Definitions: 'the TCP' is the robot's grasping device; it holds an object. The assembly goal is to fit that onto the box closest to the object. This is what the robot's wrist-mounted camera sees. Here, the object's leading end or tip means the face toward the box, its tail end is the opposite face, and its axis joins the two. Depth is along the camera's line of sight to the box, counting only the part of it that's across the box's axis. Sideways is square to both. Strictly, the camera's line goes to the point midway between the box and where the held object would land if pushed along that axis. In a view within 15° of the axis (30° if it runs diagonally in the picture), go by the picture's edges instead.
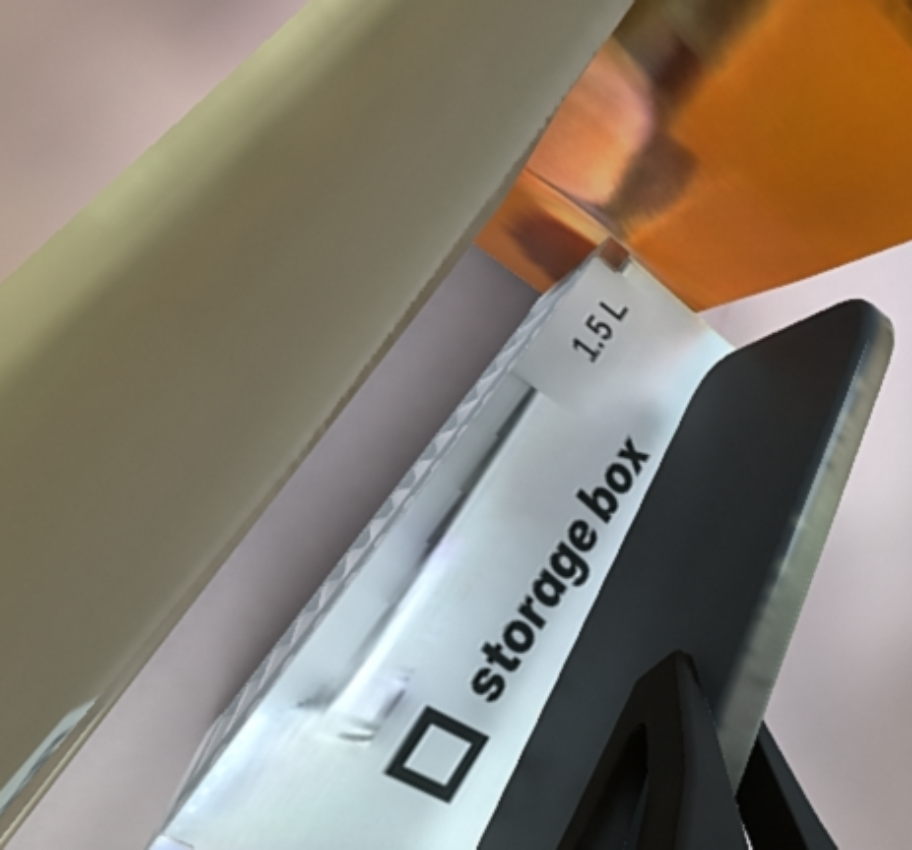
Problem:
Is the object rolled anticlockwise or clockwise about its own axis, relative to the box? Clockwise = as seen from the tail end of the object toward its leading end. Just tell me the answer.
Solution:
anticlockwise
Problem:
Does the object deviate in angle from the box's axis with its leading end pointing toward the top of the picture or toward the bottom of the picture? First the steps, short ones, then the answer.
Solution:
Leading end at (603, 614)
50 mm back along its center line: (693, 632)
If it were straight, that would be at (681, 659)
The difference has a component of 30.1 px toward the top of the picture
At about 4.92 px/mm, that's 30.1 / 4.92 = 6.1 mm
Its tail end leans asin(6.1 / 50) = 7° that way, so its leading end points toward the bottom of the picture
Answer: down
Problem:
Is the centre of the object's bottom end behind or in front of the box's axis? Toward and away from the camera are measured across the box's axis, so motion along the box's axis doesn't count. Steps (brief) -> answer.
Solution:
Leading end at (603, 614), box at (547, 590)
Gap along the axis ≈ 28.8 mm
Pushed straight on, it lands at (573, 596)
Its miss has a component of 25.7 px away from the viewer
Scale that way ≈ 3.09 px/mm
Offset = 25.7 / 3.09 = 8.3 mm
Answer: behind
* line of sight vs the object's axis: 23°
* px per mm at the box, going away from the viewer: 3.1
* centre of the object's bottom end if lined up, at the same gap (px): (574, 607)
